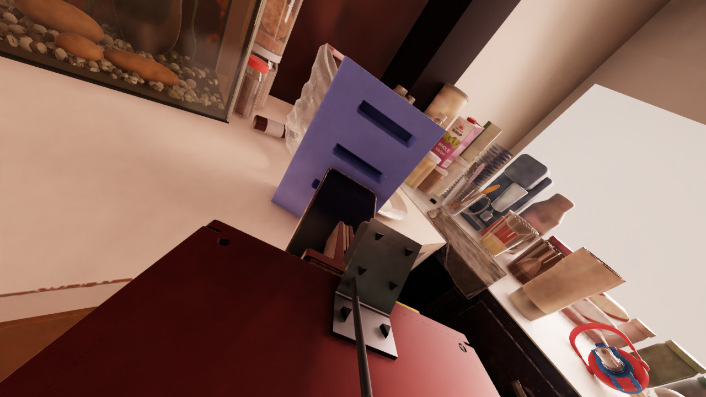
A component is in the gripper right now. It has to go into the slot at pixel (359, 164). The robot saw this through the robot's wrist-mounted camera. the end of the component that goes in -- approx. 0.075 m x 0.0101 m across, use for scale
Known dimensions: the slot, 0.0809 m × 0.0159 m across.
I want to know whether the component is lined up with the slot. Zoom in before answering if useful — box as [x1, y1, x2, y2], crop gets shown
[290, 110, 410, 230]
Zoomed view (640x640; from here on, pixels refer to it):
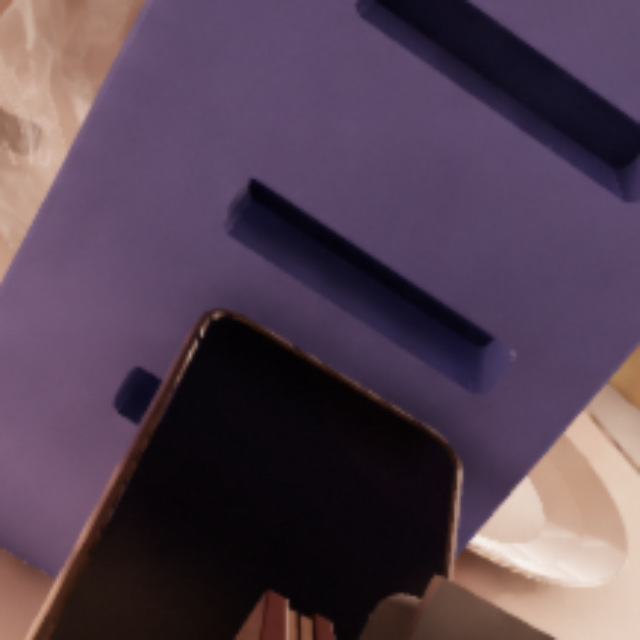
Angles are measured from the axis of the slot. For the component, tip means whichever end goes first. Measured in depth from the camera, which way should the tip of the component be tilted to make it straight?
Away from the camera
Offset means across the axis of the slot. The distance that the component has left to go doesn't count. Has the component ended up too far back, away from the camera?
Yes
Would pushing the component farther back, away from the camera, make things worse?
Yes
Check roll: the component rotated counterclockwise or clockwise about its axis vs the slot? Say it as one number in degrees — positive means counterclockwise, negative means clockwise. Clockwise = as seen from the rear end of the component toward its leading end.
0.4
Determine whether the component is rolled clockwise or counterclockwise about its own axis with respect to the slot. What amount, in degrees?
0.4° counterclockwise
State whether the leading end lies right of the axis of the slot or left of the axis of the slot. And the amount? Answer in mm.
1.6 mm left
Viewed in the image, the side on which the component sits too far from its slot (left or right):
Left
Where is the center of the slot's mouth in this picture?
(369, 291)
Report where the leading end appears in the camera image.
(332, 385)
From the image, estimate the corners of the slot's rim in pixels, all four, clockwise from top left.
(248, 174), (519, 354), (482, 400), (216, 227)
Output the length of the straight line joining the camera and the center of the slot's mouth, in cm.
29.3 cm
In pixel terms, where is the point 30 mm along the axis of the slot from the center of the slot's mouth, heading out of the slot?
(355, 334)
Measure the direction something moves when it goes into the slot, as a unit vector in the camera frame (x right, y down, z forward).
[0.13, -0.47, 0.87]
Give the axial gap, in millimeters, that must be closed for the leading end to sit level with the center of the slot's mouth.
13.0 mm
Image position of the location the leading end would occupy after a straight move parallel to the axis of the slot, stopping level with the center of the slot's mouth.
(339, 365)
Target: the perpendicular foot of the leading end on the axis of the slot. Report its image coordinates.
(363, 309)
